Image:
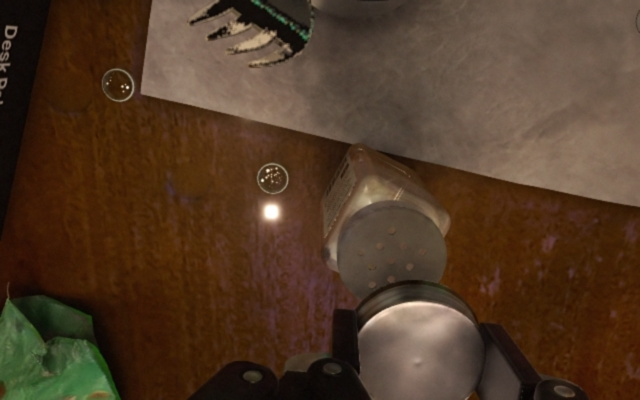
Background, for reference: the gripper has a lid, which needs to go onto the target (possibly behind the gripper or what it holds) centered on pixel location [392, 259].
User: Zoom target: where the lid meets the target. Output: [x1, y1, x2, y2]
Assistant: [250, 100, 550, 400]
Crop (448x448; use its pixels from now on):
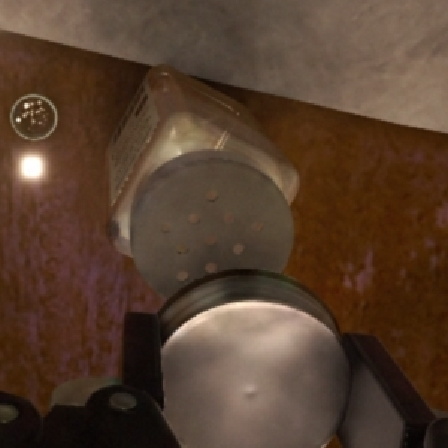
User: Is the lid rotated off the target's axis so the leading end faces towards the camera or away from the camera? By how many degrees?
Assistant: towards, 1.1°
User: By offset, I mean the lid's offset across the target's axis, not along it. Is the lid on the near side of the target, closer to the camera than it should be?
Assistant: No
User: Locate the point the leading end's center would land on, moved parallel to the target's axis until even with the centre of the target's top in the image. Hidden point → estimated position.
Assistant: (225, 304)
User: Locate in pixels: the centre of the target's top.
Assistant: (212, 238)
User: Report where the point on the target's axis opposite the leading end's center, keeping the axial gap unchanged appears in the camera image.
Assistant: (228, 283)
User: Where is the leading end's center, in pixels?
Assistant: (241, 357)
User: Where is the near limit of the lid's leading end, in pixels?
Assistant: (212, 271)
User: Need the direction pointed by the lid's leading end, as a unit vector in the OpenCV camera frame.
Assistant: [0.03, -0.30, 0.95]
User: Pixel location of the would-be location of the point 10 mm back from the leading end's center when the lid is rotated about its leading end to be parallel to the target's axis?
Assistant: (250, 382)
